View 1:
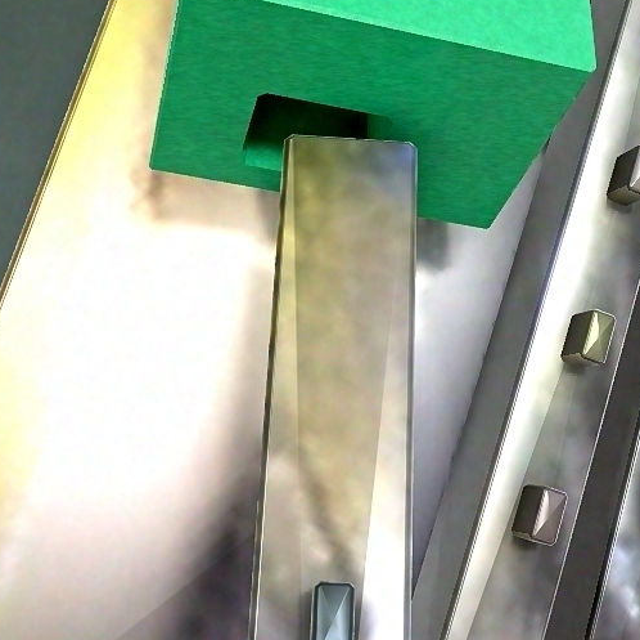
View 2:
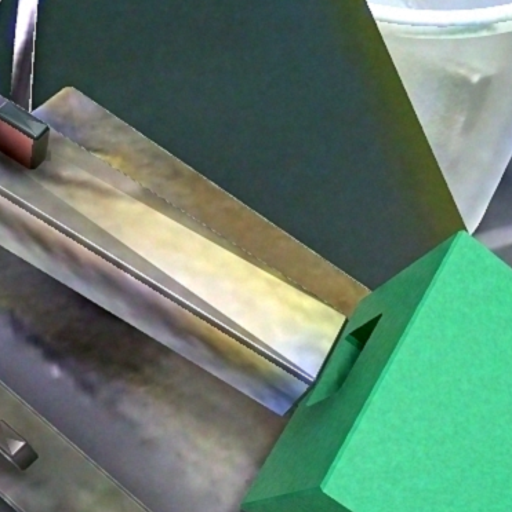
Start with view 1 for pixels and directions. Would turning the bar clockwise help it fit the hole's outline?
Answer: Yes.
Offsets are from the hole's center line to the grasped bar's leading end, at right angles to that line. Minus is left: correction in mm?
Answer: -5 mm
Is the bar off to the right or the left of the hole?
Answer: It's off to the right.
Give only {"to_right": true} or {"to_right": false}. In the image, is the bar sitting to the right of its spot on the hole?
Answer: {"to_right": true}
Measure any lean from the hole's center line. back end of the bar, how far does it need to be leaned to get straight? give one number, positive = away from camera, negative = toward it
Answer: -6°
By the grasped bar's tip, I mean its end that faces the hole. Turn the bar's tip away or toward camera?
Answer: away
